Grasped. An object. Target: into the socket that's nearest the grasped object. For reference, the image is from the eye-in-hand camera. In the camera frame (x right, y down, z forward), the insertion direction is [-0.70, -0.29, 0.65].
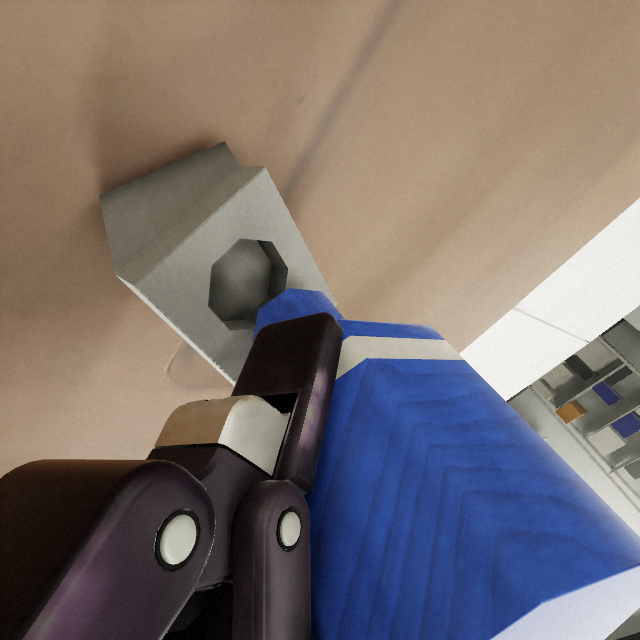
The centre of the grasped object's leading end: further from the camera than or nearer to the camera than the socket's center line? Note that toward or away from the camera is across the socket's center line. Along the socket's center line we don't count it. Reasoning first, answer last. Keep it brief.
Leading end at (296, 327), socket at (251, 285)
Gap along the axis ≈ 9.9 mm
Pushed straight in, it lands at (280, 320)
Its miss has a component of 41.0 px further from the camera
Scale that way ≈ 1.9 px/mm
Offset = 41.0 / 1.9 = 21.6 mm
So: further

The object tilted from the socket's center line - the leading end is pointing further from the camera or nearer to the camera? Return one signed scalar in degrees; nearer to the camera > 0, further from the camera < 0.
-18

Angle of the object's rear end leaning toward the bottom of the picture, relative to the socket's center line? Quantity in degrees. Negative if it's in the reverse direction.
+19

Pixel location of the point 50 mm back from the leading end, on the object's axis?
(343, 410)

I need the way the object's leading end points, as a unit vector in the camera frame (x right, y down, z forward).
[-0.33, -0.48, 0.81]
